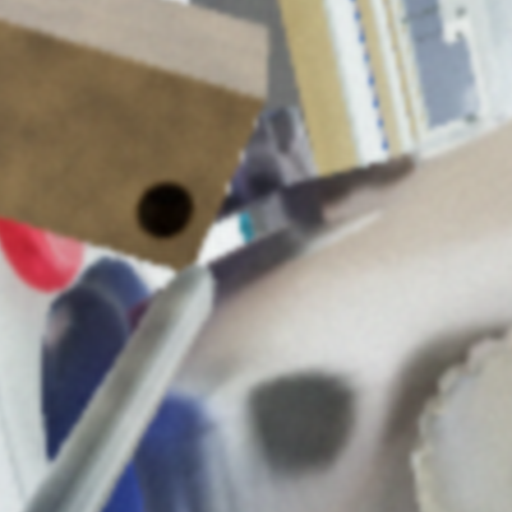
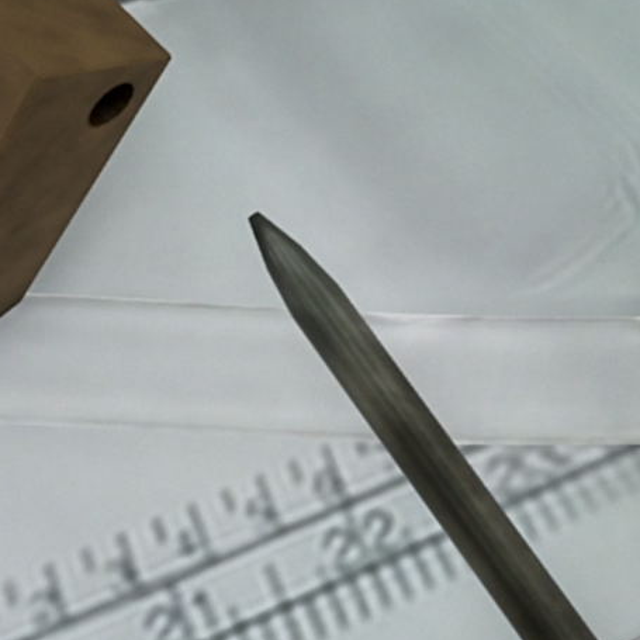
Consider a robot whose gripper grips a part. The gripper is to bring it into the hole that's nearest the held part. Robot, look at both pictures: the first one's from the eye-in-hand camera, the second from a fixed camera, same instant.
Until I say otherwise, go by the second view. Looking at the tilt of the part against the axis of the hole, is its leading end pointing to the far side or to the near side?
Near side
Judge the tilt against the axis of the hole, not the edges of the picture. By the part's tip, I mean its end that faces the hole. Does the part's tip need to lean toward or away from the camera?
It needs to lean away from the camera.
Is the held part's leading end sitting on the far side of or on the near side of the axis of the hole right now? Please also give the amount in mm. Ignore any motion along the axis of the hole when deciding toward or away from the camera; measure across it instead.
Near side, 4.9 mm
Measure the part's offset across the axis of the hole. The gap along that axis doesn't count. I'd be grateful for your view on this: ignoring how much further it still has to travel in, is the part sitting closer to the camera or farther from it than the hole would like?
closer
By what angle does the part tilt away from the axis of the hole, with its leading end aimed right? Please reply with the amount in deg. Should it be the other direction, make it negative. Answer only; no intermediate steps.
9.2
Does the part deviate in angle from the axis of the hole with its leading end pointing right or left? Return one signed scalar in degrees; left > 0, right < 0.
-9.2
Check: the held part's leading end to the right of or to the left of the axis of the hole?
Right
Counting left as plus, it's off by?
-2.9 mm
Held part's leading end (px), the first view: (202, 270)
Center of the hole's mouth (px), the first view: (164, 211)
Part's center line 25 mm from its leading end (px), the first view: (161, 333)
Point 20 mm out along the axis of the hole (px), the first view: (157, 265)
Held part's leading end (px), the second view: (252, 214)
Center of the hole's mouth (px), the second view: (111, 104)
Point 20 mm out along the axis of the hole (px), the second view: (219, 215)
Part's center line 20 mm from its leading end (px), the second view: (354, 360)
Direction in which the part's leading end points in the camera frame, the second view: [-0.57, -0.79, 0.23]
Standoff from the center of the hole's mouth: 24.1 mm
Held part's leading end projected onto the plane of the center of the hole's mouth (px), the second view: (116, 75)
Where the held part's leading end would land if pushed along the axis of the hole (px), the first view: (208, 203)
